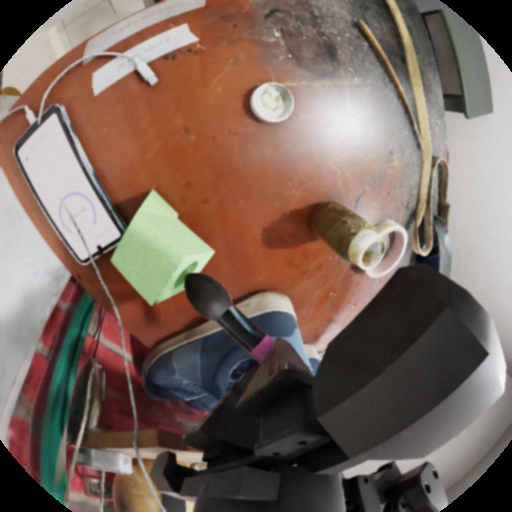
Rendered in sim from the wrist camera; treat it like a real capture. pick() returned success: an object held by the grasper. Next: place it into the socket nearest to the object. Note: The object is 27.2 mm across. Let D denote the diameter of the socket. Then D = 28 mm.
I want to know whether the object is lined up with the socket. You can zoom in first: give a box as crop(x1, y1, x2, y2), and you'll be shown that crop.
crop(120, 200, 280, 360)
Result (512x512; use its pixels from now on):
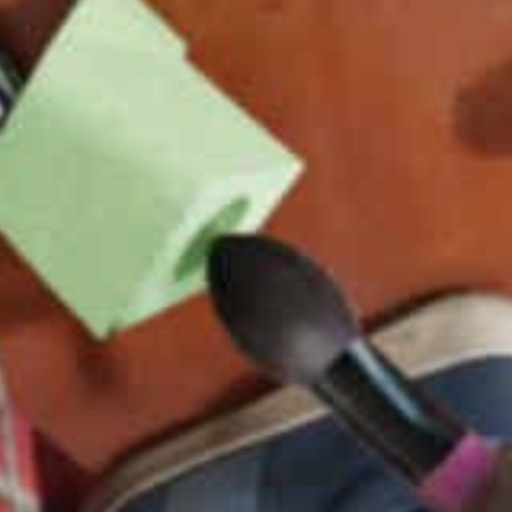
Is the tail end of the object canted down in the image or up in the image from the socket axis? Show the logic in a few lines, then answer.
Leading end at (216, 242)
50 mm back along its center line: (372, 397)
If it were straight, that would be at (382, 385)
The difference has a component of 14.9 px down in the image
At about 4.5 px/mm, that's 14.9 / 4.5 = 3.3 mm
Its tail end leans asin(3.3 / 50) = 4° that way, so its leading end points up in the image
Answer: Down
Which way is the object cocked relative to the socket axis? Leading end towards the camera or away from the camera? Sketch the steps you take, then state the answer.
If it were straight, the object would be seen about 77° from end-on
It's seen about 68° from end-on
Its tail end leans 77 - 68 = 9° towards the camera, so its leading end points away from the camera
Answer: Away
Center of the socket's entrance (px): (211, 239)
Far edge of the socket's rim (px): (220, 247)
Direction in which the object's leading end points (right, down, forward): [-0.74, -0.64, 0.21]
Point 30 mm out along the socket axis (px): (302, 320)
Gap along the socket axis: 3.9 mm
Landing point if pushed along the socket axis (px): (204, 230)
